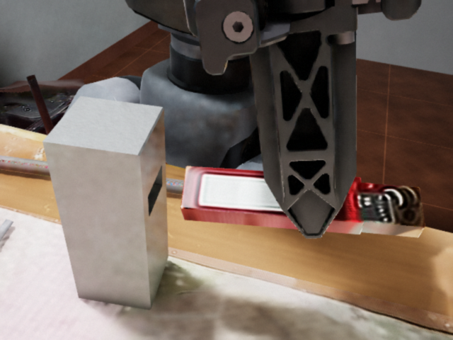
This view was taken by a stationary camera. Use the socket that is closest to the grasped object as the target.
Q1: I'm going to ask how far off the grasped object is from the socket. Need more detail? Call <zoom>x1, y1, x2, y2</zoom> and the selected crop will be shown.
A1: <zoom>110, 80, 310, 280</zoom>
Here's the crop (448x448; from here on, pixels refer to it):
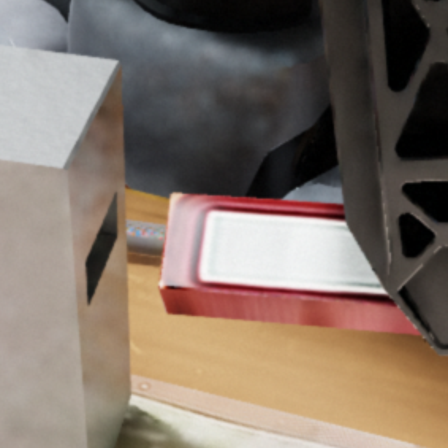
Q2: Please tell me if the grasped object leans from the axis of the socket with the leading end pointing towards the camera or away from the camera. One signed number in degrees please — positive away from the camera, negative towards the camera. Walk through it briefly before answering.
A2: If it were straight, the grasped object would be seen about 80° from end-on
It's seen about 77° from end-on
Its back end leans 80 - 77 = 3° towards the camera, so its leading end points away from the camera
So: 3
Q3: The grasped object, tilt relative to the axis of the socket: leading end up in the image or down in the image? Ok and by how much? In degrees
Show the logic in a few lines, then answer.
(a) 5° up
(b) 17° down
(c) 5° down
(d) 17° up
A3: Leading end at (164, 252)
30 mm back along its center line: (337, 263)
If it were straight, that would be at (336, 278)
The difference has a component of 14.1 px up in the image
At about 5.92 px/mm, that's 14.1 / 5.92 = 2.4 mm
Its back end leans asin(2.4 / 30) = 5° that way, so its leading end points down in the image
So: c
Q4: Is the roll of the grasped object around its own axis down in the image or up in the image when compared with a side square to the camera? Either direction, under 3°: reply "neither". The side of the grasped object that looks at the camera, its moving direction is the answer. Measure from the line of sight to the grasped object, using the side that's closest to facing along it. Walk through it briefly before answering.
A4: Across its leading end, its midline runs from (154, 300) to (173, 206)
Square to the camera, that would run from (160, 307) to (168, 198)
So it's rolled about 30° up in the image
So: Up
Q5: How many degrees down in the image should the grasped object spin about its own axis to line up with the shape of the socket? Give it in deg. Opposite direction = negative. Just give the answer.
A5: -19
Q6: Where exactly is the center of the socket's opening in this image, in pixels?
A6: (102, 247)
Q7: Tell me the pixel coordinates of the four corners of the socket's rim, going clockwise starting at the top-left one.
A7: (116, 190), (118, 235), (88, 308), (85, 262)
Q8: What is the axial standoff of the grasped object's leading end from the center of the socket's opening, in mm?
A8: 10.8 mm
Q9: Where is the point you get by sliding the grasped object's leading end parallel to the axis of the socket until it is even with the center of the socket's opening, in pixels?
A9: (103, 243)
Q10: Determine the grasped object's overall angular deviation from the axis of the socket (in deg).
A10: 6°
